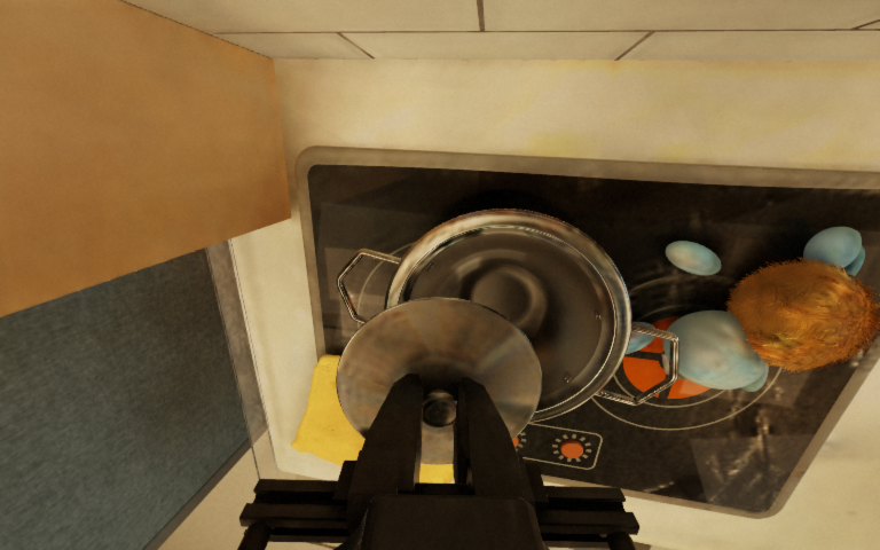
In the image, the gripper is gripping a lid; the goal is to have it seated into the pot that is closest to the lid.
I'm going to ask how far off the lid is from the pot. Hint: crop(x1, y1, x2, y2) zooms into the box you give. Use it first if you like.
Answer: crop(150, 30, 670, 550)
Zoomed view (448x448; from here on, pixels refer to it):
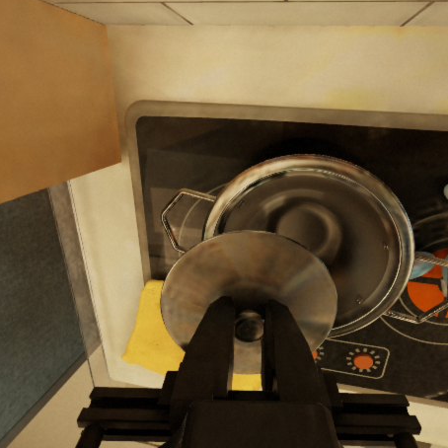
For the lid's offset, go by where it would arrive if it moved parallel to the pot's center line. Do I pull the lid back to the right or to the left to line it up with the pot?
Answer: right
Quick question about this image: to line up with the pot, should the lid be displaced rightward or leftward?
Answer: It should be displaced rightward.
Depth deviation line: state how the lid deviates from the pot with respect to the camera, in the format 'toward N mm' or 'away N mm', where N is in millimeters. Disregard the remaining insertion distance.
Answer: away 20.8 mm
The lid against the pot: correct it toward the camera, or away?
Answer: toward the camera
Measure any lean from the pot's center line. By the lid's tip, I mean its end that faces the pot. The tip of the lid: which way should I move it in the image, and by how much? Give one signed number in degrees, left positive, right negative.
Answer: -10°
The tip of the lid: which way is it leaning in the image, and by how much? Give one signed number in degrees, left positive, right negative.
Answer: 10°
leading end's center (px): (249,309)
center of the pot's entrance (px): (300,258)
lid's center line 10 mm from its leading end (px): (249,325)
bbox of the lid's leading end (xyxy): [160, 230, 337, 372]
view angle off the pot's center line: 31°
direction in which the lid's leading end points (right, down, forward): [0.00, -0.36, 0.93]
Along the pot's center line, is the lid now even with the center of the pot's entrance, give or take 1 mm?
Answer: no
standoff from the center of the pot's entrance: 18.3 mm
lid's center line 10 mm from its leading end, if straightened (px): (245,325)
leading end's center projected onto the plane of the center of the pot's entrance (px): (254,286)
